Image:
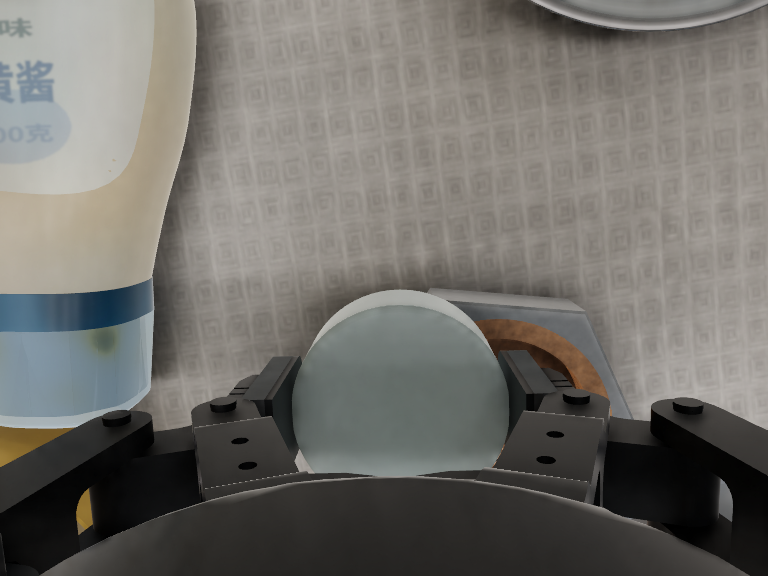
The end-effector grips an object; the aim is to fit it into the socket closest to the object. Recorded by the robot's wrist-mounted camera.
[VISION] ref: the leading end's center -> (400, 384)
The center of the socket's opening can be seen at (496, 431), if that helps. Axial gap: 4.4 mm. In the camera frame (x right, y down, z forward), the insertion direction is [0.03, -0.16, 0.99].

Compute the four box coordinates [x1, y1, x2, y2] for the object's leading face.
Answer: [305, 289, 496, 473]
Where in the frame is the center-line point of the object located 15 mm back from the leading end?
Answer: (400, 403)
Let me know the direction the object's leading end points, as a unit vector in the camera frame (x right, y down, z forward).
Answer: [0.03, -0.17, 0.99]
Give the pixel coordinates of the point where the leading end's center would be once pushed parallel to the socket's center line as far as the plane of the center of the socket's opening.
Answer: (400, 379)
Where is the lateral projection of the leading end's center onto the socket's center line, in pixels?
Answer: (498, 438)
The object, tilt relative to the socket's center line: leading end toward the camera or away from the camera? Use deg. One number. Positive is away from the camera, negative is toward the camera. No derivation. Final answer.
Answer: -1
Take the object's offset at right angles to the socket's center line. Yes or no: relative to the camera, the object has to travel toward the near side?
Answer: No
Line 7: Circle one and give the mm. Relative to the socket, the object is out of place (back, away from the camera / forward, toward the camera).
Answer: Forward, toward the camera, 20.3 mm
